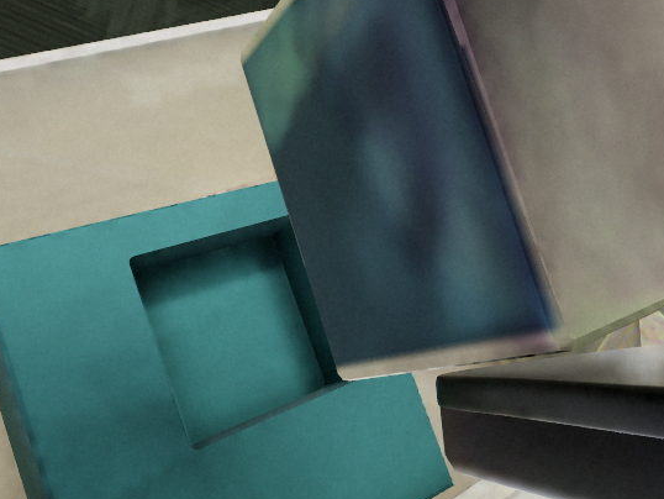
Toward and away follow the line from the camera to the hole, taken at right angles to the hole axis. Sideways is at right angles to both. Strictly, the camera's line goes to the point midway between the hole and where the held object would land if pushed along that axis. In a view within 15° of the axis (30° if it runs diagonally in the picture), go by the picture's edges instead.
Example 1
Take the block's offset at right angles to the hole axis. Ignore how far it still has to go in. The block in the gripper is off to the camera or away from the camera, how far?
To the camera, 4.6 mm.

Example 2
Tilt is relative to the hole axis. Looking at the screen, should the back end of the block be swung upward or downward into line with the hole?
upward

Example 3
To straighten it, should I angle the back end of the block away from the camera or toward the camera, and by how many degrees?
Away from the camera, 2 degrees

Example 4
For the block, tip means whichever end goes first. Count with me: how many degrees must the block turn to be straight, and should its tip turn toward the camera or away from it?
2 degrees, toward the camera.

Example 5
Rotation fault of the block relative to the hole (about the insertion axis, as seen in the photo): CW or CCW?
CW

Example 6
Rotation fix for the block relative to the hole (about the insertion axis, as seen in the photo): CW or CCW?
CCW

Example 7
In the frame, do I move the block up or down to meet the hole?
down

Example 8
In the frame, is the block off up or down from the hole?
up

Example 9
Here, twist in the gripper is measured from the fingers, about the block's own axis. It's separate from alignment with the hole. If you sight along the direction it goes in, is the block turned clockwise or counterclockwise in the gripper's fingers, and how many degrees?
Counterclockwise, 13 degrees
